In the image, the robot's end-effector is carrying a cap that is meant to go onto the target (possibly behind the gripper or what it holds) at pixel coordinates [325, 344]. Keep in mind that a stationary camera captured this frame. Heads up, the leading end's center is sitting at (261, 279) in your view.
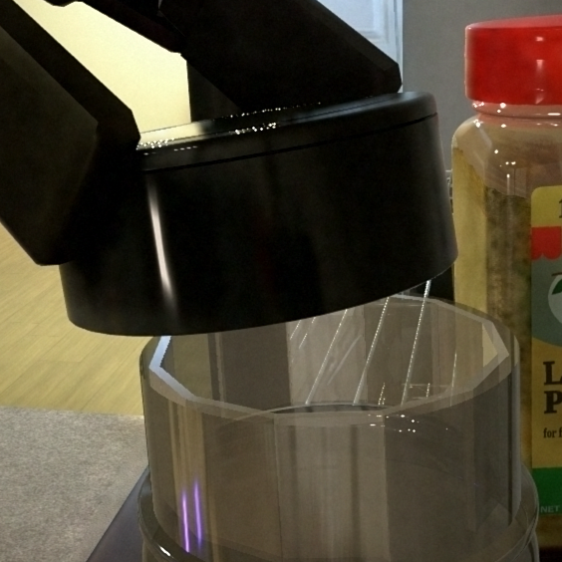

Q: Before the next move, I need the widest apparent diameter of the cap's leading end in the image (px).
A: 395 px
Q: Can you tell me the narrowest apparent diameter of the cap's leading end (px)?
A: 80 px
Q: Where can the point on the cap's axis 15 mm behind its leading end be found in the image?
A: (243, 173)
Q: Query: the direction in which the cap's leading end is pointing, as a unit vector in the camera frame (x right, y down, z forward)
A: [0.17, 0.98, 0.12]
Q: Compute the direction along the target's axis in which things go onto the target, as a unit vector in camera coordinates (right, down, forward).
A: [0.07, 0.98, 0.21]
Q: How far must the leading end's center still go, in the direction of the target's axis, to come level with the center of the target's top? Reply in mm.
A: 8.1 mm
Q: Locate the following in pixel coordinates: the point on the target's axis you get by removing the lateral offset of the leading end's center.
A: (322, 286)
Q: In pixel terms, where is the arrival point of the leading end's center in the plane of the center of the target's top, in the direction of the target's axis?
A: (265, 334)
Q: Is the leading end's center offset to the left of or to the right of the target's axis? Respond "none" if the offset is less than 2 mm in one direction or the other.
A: Left
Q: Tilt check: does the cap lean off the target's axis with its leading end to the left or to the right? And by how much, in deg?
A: Right, 6°
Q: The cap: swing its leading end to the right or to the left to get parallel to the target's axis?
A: Left
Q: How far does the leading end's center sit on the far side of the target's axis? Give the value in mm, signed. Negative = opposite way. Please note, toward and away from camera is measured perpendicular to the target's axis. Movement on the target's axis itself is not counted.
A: +5.1
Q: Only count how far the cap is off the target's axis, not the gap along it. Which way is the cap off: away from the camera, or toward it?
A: away
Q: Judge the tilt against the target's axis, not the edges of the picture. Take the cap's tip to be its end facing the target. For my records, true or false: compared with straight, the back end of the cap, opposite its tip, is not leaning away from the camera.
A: False
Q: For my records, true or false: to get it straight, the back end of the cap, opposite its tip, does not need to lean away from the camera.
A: True
